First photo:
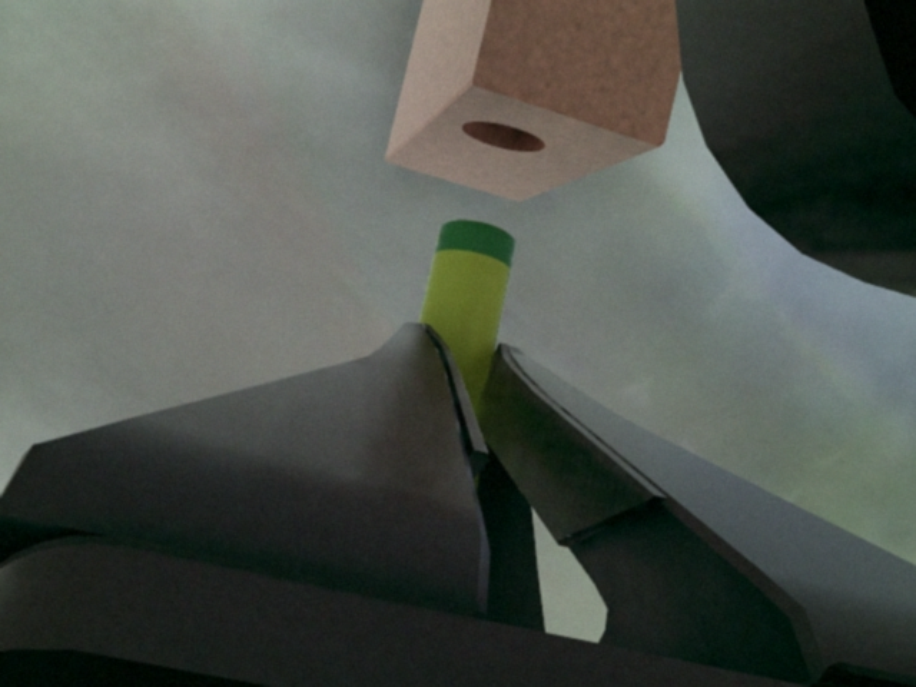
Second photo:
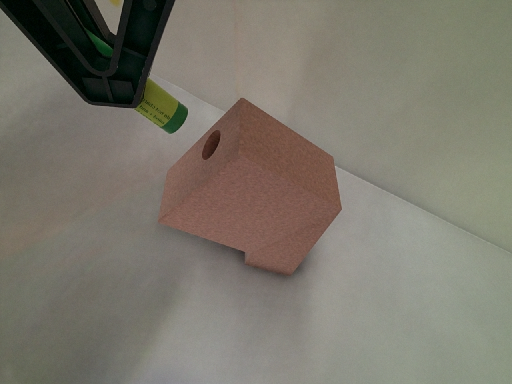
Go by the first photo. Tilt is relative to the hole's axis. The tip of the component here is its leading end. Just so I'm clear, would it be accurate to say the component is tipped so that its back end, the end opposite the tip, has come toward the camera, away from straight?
Yes

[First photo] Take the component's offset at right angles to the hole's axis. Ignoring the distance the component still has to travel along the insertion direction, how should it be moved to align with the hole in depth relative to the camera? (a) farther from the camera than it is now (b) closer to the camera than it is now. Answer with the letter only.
a

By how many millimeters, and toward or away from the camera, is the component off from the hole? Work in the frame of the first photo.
2 mm toward the camera.

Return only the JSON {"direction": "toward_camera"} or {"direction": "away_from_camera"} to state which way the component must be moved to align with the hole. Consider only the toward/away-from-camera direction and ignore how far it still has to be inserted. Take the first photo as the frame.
{"direction": "away_from_camera"}
